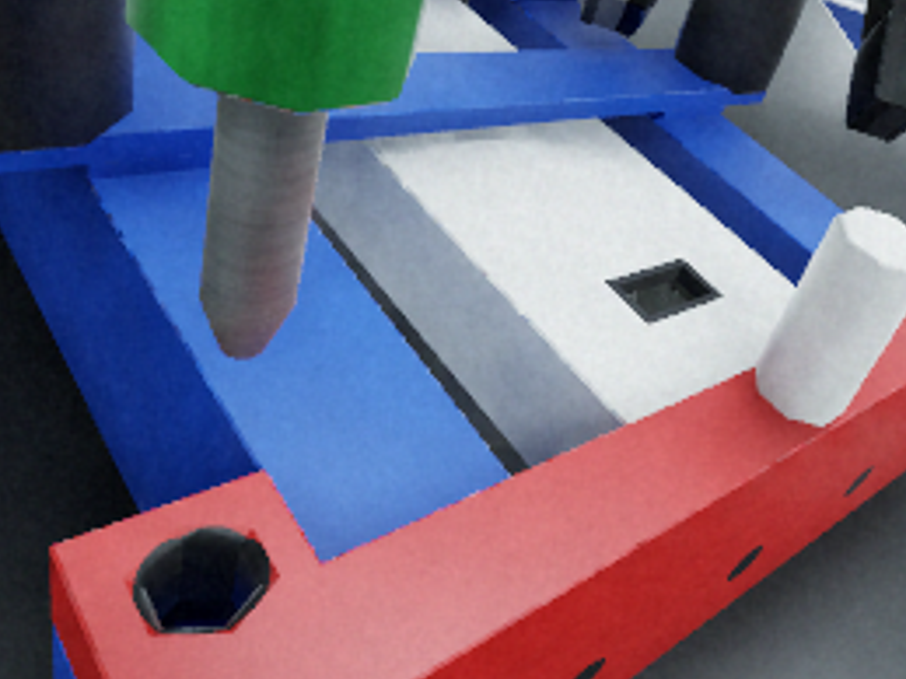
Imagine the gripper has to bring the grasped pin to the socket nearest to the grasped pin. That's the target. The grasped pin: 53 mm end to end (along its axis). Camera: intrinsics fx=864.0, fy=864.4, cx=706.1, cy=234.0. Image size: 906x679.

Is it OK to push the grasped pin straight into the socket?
Not yet. Shift the grasped pin 0.6 mm to the left and 5.7 mm nearer to the camera. Then slide it straight in.

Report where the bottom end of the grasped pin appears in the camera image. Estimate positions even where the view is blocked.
(241, 347)

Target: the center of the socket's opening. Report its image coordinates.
(204, 577)

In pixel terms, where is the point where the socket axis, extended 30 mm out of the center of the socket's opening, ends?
(237, 288)

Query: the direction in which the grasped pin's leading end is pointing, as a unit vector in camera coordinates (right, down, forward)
[-0.37, 0.78, 0.51]

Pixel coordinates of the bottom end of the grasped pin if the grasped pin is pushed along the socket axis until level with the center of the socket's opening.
(221, 515)
